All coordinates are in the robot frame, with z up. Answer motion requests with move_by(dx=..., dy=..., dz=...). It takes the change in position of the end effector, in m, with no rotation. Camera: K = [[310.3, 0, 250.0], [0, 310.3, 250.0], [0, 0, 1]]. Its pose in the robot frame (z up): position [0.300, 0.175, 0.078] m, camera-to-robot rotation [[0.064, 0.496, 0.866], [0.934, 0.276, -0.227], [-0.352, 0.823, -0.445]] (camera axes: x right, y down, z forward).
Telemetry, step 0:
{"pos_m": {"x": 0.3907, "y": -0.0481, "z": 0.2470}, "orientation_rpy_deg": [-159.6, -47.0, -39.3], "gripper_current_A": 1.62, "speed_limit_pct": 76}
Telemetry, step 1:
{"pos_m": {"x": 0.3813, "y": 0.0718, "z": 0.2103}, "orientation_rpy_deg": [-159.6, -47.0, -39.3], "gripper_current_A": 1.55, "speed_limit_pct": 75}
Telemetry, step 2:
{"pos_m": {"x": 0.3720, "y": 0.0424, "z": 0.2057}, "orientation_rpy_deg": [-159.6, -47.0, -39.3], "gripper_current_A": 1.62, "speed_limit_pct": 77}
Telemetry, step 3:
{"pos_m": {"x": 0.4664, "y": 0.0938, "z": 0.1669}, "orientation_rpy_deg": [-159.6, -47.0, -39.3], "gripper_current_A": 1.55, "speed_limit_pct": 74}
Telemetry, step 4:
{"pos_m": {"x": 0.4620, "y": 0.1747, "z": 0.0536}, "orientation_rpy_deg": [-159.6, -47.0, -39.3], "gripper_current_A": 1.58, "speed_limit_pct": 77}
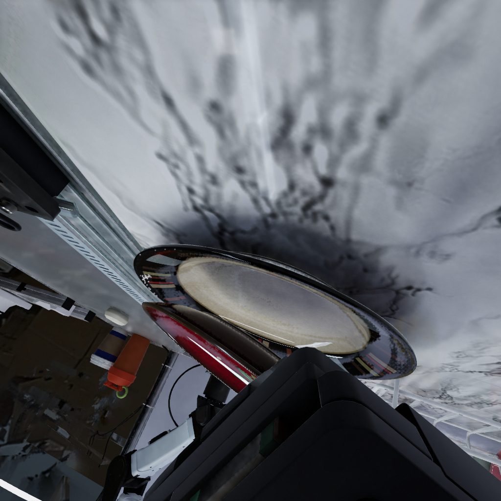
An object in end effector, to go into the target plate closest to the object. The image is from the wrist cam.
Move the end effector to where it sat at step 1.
move_by(dx=-0.0807, dy=-0.1029, dz=0.1567)

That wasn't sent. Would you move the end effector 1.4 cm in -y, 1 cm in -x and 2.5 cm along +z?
move_by(dx=-0.0100, dy=-0.0140, dz=0.0250)
